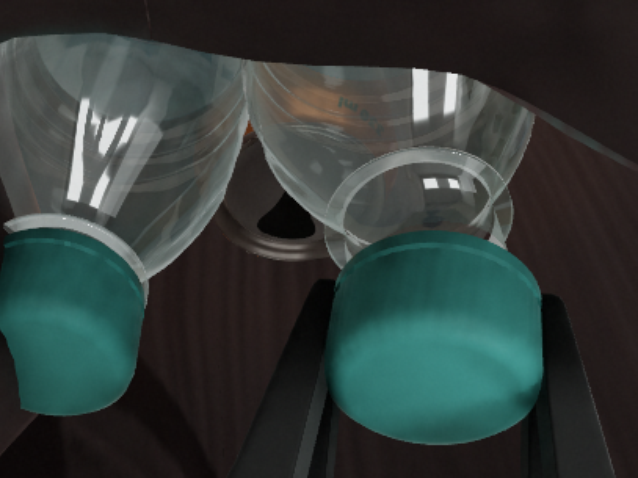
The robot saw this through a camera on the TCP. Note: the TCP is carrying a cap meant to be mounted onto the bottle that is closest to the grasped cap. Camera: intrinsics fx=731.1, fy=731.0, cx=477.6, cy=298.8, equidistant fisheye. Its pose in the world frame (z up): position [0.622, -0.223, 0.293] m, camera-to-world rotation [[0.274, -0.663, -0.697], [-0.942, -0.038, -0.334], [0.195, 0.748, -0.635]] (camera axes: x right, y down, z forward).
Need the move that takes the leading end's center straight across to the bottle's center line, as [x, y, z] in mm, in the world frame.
[-0.4, 0.1, 0.0]
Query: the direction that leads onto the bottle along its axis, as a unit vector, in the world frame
[0.00, 0.00, -1.00]
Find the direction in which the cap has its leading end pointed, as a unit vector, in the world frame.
[0.05, -0.20, -0.98]
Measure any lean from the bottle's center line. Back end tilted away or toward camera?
toward
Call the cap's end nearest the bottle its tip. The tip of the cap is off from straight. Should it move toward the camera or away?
toward
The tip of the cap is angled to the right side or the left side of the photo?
It is angled to the right side.
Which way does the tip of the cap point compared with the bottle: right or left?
Right
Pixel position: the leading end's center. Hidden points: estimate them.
(437, 304)
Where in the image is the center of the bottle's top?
(420, 228)
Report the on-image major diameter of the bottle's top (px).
192
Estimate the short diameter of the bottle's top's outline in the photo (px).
138
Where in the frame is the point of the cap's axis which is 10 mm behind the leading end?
(434, 357)
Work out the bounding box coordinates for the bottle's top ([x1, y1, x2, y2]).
[323, 151, 513, 292]
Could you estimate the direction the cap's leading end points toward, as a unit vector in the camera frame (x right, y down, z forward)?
[0.01, -0.76, 0.65]
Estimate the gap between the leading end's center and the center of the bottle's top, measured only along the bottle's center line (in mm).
17
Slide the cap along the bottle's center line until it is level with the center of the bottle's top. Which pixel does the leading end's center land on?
(421, 226)
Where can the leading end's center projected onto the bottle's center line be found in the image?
(436, 305)
